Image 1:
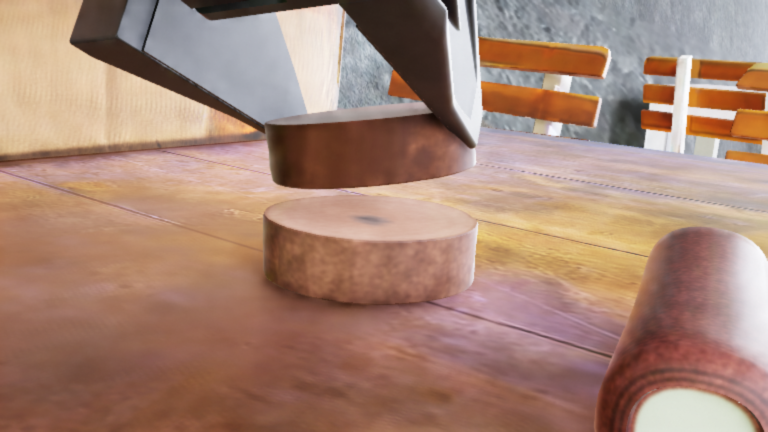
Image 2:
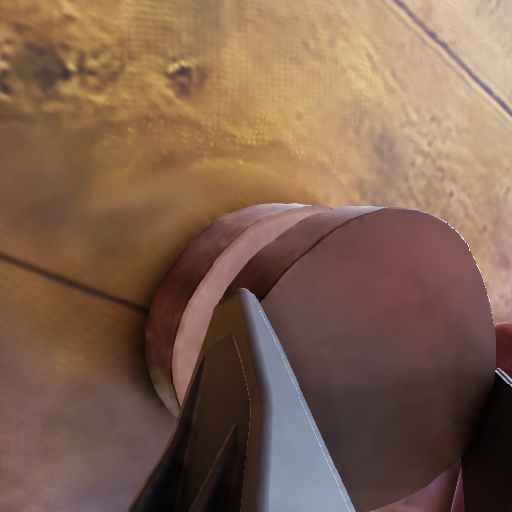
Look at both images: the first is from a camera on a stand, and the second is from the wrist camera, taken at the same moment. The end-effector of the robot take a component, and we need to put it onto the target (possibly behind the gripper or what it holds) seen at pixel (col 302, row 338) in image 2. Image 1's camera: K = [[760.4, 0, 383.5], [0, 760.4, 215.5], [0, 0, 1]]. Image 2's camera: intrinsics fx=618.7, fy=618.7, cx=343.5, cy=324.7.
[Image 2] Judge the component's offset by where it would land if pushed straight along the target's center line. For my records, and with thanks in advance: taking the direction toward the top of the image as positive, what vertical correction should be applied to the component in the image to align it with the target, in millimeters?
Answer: -0.8 mm
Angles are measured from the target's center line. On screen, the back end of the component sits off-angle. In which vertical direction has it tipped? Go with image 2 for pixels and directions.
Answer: Down
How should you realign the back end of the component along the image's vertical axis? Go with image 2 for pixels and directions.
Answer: Tilt it up
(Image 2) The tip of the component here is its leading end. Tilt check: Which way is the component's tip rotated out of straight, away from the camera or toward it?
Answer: The tip is rotated 8° away from the camera.
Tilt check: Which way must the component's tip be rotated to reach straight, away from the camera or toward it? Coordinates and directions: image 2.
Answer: The tip must be rotated 8° toward the camera.
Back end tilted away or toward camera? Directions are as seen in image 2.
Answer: toward
